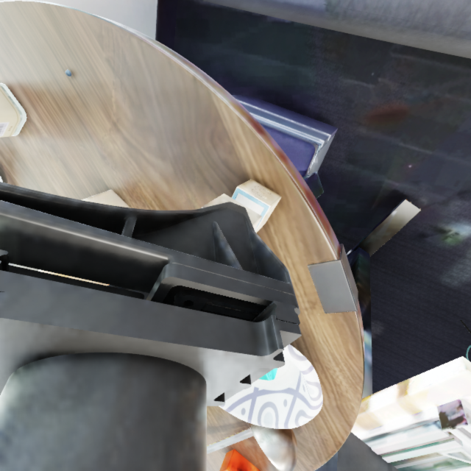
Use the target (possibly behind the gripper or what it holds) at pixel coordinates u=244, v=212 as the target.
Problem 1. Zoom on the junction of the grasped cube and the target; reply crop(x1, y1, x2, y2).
crop(200, 170, 310, 280)
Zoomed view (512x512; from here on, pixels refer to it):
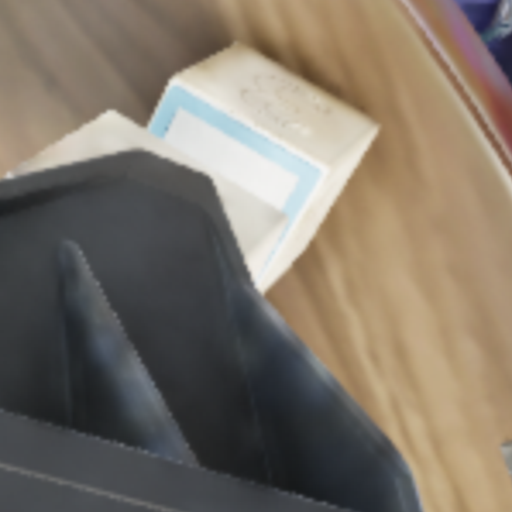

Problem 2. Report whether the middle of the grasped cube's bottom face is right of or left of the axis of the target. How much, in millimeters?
left, 0.1 mm

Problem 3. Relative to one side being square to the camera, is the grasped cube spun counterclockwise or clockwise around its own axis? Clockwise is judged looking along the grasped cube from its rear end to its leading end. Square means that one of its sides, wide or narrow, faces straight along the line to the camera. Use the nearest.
counterclockwise

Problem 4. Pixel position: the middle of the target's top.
[207, 199]

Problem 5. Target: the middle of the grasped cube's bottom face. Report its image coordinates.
[161, 239]

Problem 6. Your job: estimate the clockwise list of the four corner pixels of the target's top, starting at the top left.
[169, 78], [323, 173], [242, 313], [101, 223]

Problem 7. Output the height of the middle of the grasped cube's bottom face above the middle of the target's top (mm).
17.9 mm

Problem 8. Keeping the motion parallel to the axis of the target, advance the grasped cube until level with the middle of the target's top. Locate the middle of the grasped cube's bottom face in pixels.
[206, 197]
